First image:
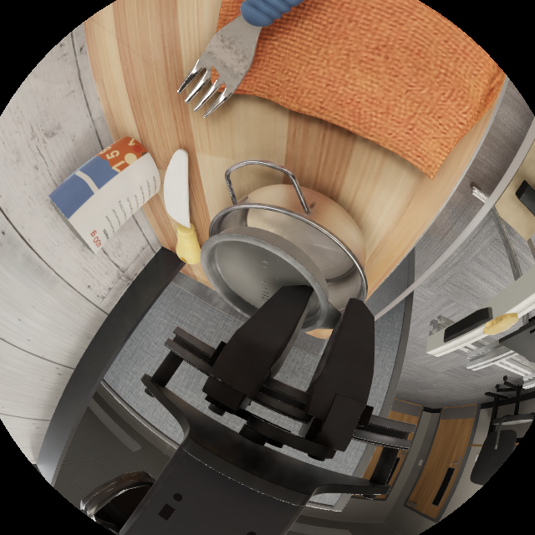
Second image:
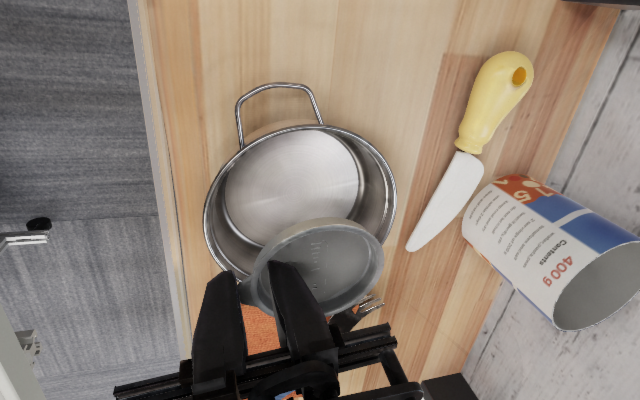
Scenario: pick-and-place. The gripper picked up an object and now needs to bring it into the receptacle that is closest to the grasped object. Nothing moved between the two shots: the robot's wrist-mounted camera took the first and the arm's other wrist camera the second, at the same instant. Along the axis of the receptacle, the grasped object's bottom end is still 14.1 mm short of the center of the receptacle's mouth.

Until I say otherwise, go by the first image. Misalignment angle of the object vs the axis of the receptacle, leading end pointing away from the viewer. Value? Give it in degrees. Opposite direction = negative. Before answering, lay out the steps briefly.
If it were straight, the object would be seen about 63° from end-on
It's seen about 57° from end-on
Its back end leans 63 - 57 = 6° toward the viewer, so its leading end points away from the viewer
Answer: 6
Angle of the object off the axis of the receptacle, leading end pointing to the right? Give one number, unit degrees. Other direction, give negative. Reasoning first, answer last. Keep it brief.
Leading end at (266, 279)
10 mm back along its center line: (255, 295)
If it were straight, that would be at (256, 297)
The difference has a component of 0.9 px to the left
At about 2.25 px/mm, that's 0.9 / 2.25 = 0.4 mm
Its back end leans asin(0.4 / 10) = 2° that way, so its leading end points to the right
Answer: 2
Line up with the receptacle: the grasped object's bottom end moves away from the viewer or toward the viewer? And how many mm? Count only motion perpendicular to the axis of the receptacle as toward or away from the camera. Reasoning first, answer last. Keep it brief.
The first image: leading end at (266, 279), receptacle at (280, 276)
The second image: leading end at (315, 265), receptacle at (306, 221)
Let g be the gap along the axis, d the offset away from the first image's camera, and s the offset to the right in the first image
s ≈ -5.6 mm
In the first image it looks 4.5 mm out along the axis: 0.87 g + 0.49 d + 0.01 s = 4.5
In the second image it looks 21.2 mm out along the axis: 0.58 g - 0.67 d - 0.47 s = 21.2
Solving: g = 14.0 mm, d = -15.6 mm
Answer: away, 15.6 mm
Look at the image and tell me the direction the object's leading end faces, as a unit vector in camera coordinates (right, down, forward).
[0.45, -0.67, 0.59]
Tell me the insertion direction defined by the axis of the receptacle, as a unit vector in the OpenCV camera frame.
[0.44, -0.75, 0.50]
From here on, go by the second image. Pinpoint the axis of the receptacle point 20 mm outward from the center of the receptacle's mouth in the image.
(317, 245)
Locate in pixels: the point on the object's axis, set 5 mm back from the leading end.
(318, 273)
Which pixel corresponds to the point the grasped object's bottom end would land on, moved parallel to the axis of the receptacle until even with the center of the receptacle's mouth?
(308, 248)
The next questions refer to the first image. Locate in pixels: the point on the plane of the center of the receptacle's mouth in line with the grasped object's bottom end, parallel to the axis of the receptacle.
(278, 258)
